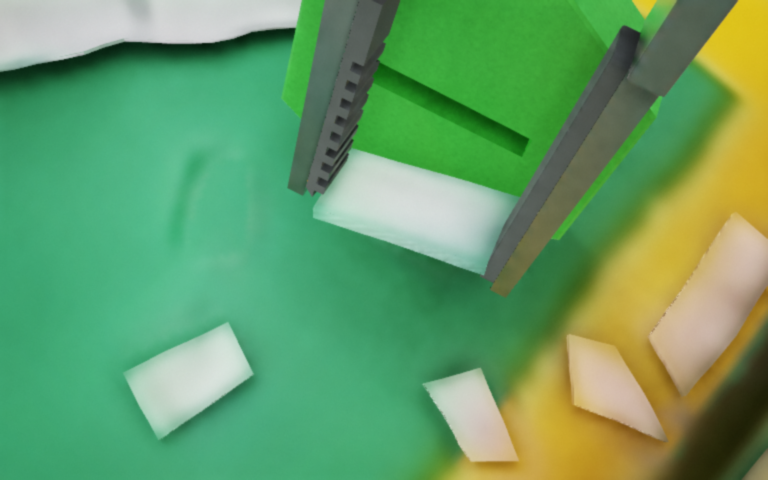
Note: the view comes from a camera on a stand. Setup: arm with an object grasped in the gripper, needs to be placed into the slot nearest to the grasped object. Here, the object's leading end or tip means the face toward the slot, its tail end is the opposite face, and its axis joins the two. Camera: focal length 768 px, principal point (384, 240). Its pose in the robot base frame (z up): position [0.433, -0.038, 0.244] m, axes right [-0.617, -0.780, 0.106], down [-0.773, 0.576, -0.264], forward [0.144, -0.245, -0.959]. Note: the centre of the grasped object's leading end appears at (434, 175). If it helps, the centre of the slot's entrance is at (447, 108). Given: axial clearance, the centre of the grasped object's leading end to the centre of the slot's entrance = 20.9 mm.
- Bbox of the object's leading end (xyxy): [353, 144, 520, 207]
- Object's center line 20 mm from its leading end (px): (400, 239)
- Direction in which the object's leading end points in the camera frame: [0.37, -0.69, 0.62]
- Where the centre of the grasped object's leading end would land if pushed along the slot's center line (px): (465, 116)
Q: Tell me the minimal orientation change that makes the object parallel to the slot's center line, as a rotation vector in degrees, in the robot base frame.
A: [-1, 0, 0]
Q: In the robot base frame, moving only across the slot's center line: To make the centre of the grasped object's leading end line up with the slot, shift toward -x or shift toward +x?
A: +x
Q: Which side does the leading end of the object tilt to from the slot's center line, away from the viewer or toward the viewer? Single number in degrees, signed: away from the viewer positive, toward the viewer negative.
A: 1
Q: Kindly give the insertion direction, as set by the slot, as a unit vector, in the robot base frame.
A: [0.40, -0.85, -0.35]
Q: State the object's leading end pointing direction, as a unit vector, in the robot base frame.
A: [0.39, -0.84, -0.37]
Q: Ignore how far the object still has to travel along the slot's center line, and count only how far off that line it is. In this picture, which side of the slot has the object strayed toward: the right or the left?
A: It has strayed toward the right.
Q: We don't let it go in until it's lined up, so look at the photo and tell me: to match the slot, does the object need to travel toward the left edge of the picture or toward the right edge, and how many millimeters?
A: Toward the left edge, 4.5 mm
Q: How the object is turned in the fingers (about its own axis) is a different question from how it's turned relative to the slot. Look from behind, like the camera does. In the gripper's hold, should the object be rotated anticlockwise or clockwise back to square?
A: It should be rotated clockwise by 12 degrees.
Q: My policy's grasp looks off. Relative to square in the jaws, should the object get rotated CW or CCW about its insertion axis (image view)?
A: CW
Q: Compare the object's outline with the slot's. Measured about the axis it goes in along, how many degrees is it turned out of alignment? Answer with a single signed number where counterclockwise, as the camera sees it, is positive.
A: +13 degrees
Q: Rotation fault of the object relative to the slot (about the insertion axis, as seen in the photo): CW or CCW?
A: CCW
